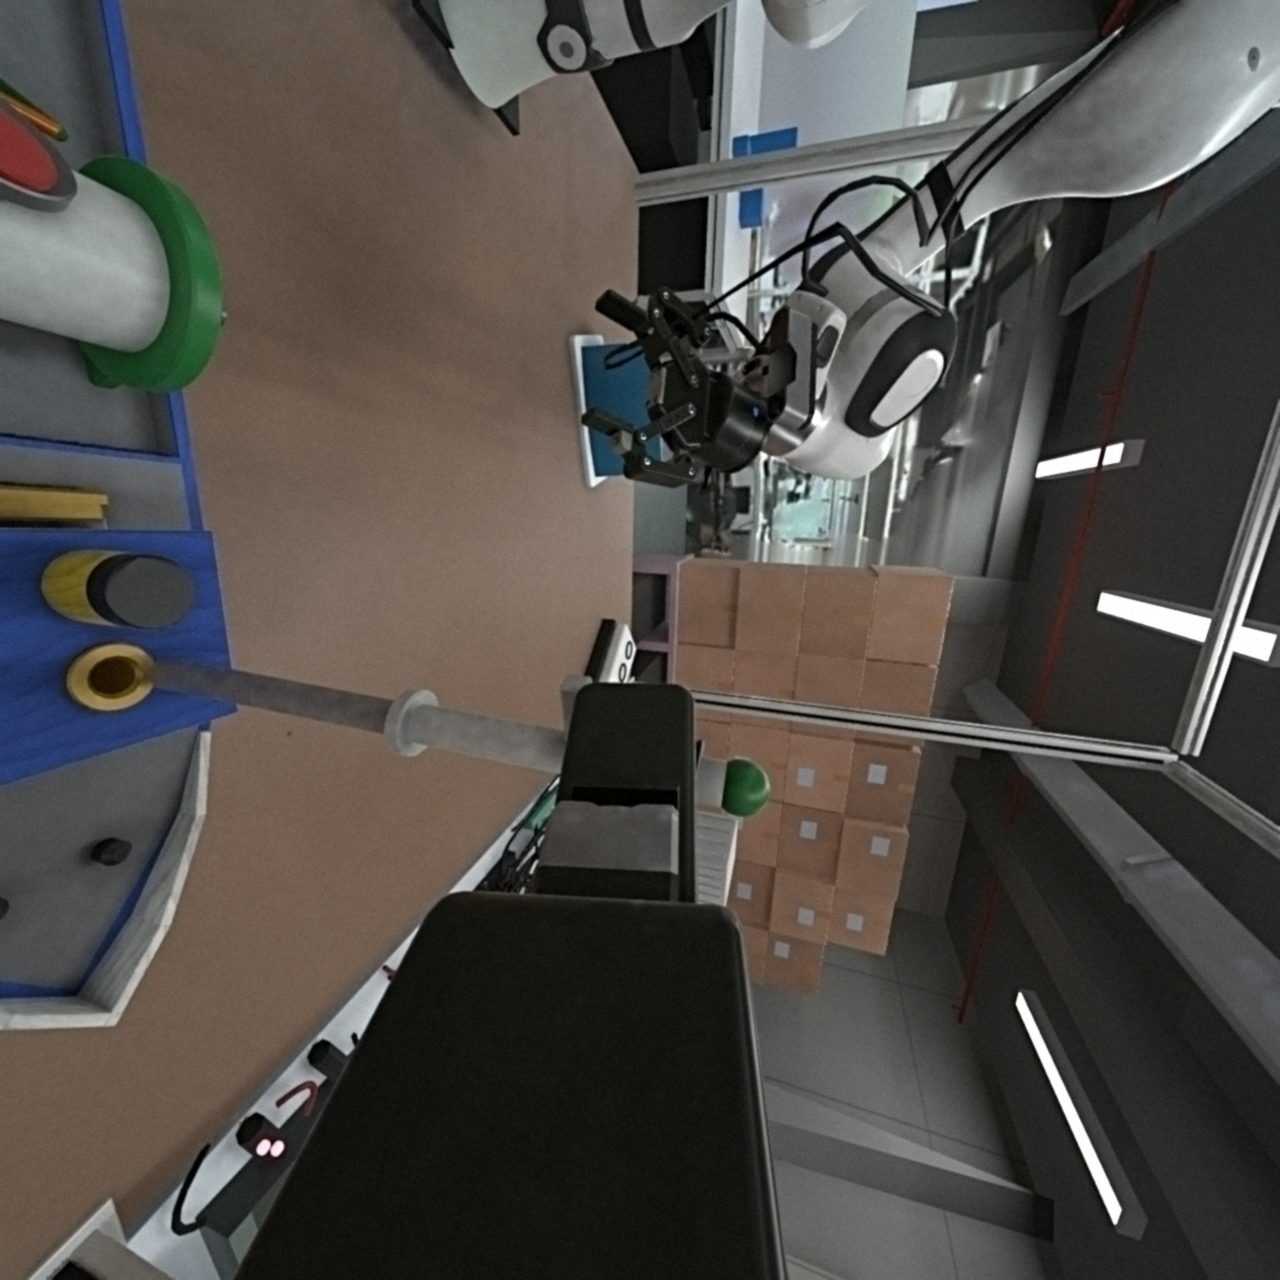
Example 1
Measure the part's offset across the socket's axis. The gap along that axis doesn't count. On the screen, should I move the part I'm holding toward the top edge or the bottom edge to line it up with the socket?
bottom
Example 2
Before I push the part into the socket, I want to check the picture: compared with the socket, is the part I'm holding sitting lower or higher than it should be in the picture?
higher
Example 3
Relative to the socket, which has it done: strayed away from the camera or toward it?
away
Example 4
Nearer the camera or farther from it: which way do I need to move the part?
Nearer the camera.
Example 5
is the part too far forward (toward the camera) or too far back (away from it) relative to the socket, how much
too far back, 7 mm
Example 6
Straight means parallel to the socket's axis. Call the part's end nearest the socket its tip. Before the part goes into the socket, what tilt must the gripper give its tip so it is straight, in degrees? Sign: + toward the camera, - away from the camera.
-5°
